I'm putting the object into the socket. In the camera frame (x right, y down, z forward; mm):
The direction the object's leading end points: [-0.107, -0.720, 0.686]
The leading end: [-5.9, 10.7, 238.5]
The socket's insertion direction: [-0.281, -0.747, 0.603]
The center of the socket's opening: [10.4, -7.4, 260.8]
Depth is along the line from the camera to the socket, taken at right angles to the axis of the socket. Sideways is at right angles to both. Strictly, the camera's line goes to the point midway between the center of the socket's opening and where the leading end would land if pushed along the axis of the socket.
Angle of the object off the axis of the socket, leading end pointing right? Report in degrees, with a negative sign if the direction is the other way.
9

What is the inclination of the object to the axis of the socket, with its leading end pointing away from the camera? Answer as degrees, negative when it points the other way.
7

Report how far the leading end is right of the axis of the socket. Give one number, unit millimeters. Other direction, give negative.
-21.6

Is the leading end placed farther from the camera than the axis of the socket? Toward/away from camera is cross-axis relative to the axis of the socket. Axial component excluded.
no
